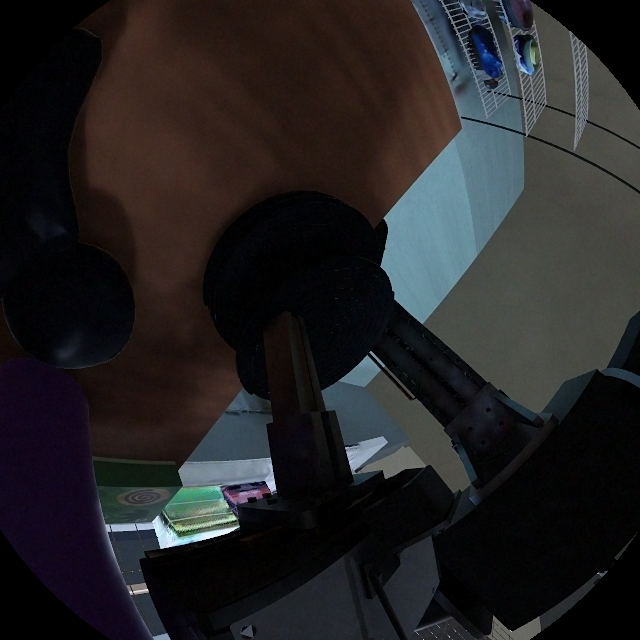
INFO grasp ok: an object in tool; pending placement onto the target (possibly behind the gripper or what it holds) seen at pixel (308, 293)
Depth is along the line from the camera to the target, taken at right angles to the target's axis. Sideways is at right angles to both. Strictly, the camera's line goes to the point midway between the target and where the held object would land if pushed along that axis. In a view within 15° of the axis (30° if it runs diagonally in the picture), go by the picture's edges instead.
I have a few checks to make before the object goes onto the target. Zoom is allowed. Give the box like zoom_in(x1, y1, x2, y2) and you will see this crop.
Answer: zoom_in(110, 150, 470, 510)
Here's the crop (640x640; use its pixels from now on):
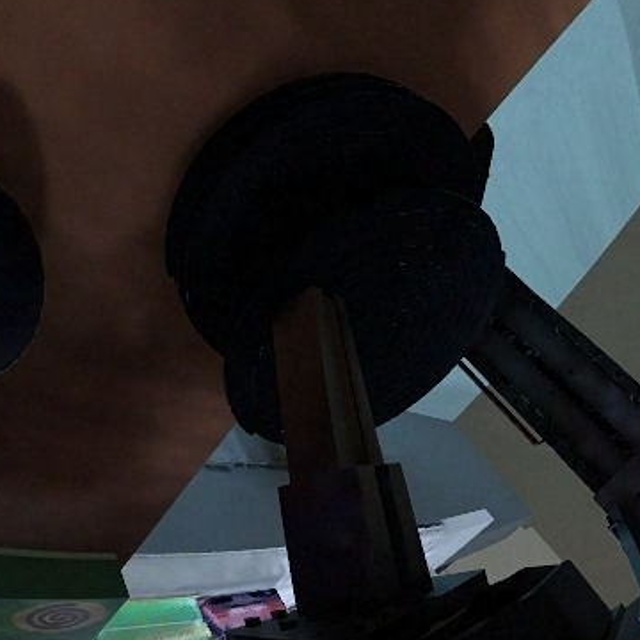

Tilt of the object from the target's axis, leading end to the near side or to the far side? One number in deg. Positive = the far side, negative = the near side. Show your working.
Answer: Leading end at (378, 335)
10 mm back along its center line: (394, 353)
If it were straight, that would be at (393, 352)
The difference has a component of 0.2 px to the far side
At about 1.47 px/mm, that's 0.2 / 1.47 = 0.1 mm
Its back end leans asin(0.1 / 10) = 1° that way, so its leading end points to the near side
Answer: -1

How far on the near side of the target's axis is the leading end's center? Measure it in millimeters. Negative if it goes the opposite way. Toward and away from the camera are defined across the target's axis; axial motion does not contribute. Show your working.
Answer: Leading end at (378, 335), target at (353, 254)
Gap along the axis ≈ 18.0 mm
Pushed straight on, it lands at (353, 305)
Its miss has a component of 38.3 px to the far side
Scale that way ≈ 1.77 px/mm
Offset = 38.3 / 1.77 = 21.6 mm
Answer: -21.6

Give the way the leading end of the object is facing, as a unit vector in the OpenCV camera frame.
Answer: [-0.53, -0.60, 0.60]

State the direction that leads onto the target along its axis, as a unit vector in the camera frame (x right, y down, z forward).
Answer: [-0.53, -0.59, 0.61]

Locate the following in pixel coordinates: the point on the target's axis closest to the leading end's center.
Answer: (381, 283)
